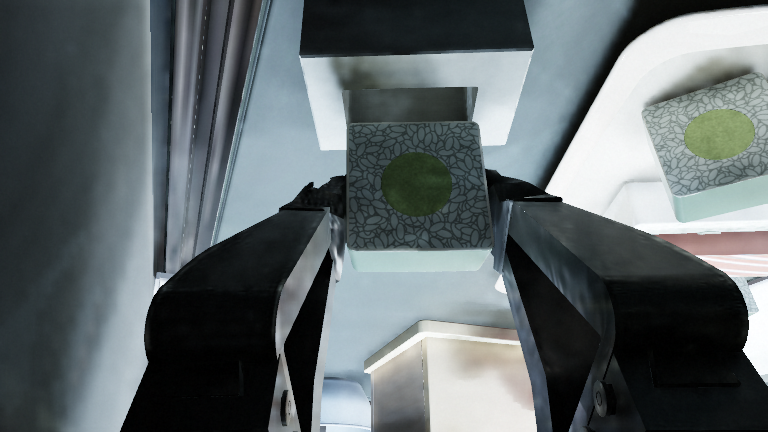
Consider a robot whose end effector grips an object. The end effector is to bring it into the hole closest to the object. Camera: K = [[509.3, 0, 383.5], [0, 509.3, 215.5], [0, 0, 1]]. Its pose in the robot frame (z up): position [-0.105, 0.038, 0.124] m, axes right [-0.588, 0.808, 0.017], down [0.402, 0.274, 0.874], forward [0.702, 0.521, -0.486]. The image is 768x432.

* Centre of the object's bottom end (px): (411, 138)
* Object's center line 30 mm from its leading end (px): (414, 236)
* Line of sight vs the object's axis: 61°
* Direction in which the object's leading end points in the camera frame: [-0.01, -0.94, 0.34]
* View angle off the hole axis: 50°
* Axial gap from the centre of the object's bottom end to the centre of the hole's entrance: 7.6 mm
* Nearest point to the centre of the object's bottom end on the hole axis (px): (410, 135)
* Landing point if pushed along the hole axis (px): (410, 118)

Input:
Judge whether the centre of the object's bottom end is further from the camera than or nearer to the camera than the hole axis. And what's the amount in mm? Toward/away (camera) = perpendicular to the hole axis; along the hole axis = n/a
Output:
Further, 1.7 mm

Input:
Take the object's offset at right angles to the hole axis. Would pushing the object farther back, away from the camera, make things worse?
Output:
Yes

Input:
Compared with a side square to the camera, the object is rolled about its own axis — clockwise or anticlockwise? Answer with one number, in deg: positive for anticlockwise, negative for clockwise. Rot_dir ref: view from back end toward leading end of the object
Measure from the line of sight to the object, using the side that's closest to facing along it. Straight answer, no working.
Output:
-3

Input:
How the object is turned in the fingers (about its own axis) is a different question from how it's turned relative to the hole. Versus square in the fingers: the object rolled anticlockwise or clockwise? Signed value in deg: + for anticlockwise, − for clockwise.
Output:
0

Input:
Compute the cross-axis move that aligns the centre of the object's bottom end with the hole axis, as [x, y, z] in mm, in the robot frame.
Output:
[-1.2, -1.3, 0.0]

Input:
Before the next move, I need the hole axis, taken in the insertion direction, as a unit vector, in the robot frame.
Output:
[0.00, 0.00, -1.00]

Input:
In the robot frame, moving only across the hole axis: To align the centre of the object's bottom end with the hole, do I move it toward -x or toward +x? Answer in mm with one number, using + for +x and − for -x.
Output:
-1.2

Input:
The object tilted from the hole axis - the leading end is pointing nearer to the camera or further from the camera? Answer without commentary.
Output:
Nearer

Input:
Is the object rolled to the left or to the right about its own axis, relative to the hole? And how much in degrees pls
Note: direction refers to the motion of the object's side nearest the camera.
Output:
Right, 1°

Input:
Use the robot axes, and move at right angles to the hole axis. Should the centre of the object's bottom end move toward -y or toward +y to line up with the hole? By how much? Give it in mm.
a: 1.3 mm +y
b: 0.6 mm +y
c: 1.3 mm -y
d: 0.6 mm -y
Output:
c
